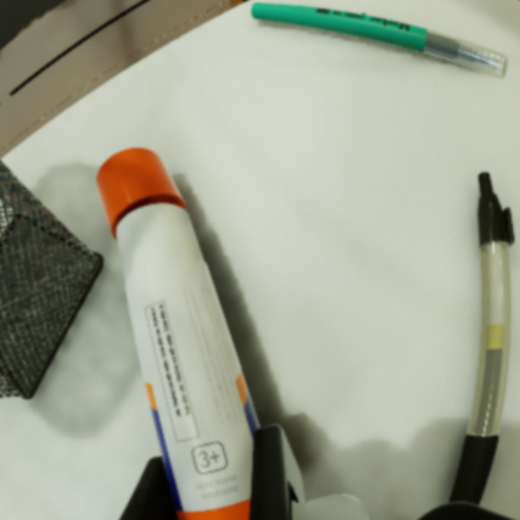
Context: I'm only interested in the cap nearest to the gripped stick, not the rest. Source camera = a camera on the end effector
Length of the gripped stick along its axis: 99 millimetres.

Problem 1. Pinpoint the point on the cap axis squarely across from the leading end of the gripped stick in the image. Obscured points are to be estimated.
[154, 232]
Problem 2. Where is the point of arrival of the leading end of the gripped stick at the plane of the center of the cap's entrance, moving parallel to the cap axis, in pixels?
[148, 216]
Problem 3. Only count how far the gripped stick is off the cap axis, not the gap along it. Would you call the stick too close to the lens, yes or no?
Yes
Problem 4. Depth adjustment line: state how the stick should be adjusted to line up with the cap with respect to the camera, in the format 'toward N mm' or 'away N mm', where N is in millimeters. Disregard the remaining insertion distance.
away 2.8 mm
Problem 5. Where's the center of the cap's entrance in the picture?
[149, 221]
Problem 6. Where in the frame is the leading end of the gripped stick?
[153, 227]
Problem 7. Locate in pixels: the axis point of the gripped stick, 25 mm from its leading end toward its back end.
[171, 295]
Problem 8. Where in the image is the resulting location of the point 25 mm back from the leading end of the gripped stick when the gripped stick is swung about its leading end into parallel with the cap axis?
[181, 292]
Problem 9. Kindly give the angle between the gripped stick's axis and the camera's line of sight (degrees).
55.5
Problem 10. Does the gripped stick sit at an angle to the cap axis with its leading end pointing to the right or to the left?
right
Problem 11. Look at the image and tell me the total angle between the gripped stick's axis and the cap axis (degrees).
7.3
